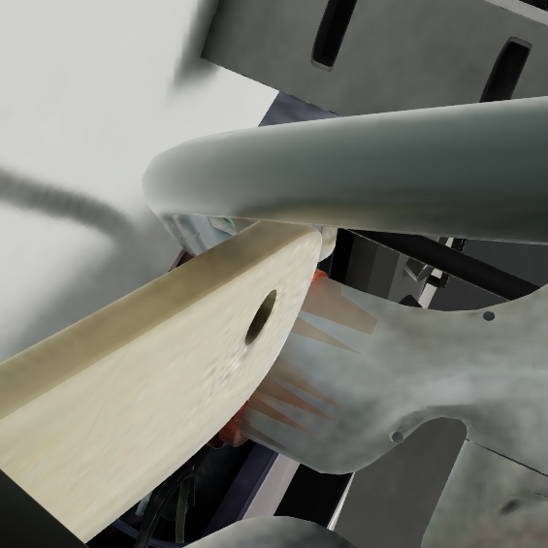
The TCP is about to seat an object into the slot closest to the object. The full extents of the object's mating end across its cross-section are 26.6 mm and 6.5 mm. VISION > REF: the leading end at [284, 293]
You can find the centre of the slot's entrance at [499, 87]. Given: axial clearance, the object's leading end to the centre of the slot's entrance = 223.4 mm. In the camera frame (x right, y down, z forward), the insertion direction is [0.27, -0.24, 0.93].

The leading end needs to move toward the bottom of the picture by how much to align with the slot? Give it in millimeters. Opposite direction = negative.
2.7
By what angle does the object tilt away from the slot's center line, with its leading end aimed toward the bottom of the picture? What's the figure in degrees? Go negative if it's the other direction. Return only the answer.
1.9
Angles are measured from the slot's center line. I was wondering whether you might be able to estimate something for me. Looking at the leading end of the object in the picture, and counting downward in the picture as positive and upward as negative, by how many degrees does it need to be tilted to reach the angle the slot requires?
-1.9°
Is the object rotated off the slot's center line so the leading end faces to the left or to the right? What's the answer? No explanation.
right
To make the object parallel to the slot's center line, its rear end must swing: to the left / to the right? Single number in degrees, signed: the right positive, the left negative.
4.7
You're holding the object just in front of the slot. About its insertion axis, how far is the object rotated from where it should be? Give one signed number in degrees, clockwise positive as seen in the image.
+2.1°
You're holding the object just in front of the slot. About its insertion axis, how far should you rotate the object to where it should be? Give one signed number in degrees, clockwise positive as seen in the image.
-2.1°
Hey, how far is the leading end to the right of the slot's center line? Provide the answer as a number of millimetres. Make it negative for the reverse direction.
0.4
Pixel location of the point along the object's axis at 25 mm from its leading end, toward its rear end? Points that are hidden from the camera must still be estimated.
[203, 348]
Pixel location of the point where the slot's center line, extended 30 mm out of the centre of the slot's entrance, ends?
[485, 101]
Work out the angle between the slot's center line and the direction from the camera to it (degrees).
10.4°
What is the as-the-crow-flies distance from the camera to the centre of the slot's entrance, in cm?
38.1 cm
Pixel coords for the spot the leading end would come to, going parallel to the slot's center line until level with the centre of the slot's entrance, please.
[501, 78]
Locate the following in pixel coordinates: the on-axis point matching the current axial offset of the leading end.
[281, 313]
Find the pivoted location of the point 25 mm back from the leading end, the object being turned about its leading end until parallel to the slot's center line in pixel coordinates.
[220, 357]
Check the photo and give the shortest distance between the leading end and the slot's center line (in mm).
2.8 mm
